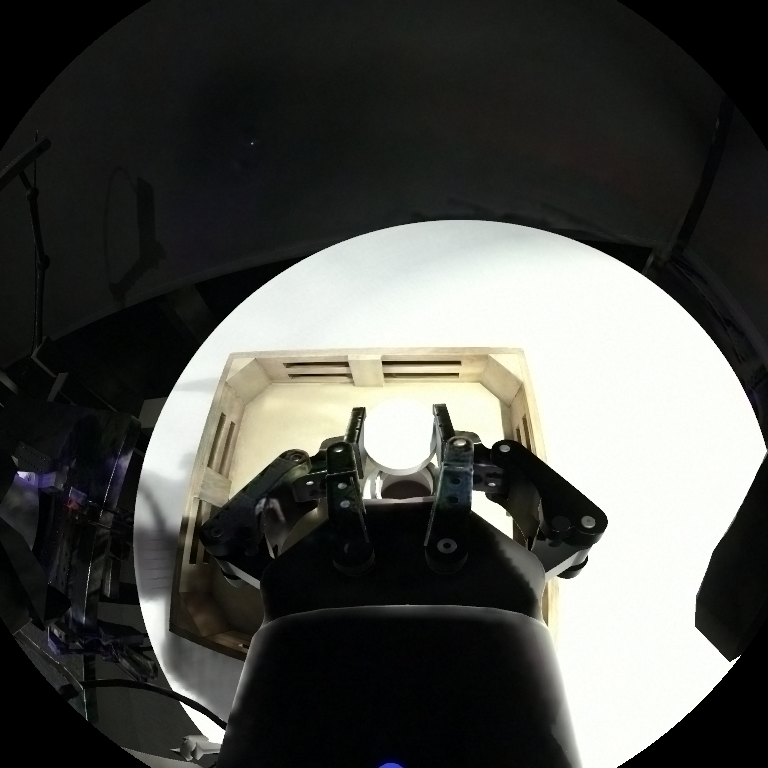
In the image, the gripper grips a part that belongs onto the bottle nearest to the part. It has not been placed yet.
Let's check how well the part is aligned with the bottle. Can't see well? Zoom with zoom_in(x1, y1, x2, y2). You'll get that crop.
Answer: zoom_in(300, 350, 530, 580)
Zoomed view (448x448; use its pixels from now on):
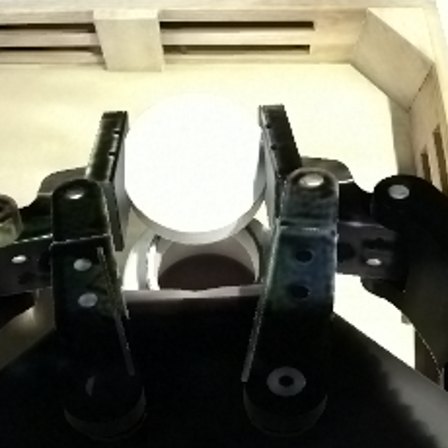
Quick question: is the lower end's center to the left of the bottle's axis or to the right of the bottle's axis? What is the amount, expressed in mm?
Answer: left, 0.7 mm
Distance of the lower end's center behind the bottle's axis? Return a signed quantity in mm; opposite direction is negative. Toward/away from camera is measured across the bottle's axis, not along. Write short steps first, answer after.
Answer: Lower end at (196, 174), bottle at (205, 263)
Gap along the axis ≈ 19.1 mm
Pushed straight on, it lands at (198, 197)
Its miss has a component of 65.7 px away from the viewer
Scale that way ≈ 3.16 px/mm
Offset = 65.7 / 3.16 = 20.8 mm
=> 20.8
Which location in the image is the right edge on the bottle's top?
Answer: (265, 257)
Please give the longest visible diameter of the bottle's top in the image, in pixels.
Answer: 119 px
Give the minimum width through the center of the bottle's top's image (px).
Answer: 112 px
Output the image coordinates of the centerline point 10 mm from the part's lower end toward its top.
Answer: (194, 160)
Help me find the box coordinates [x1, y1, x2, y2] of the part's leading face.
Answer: [124, 110, 268, 244]
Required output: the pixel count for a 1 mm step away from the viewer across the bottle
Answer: 3.3
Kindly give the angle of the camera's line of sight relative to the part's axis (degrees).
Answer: 21°
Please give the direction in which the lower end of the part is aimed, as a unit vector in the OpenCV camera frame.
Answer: [0.08, 0.52, 0.85]
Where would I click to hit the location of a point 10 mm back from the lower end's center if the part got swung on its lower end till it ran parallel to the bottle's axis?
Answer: (194, 160)
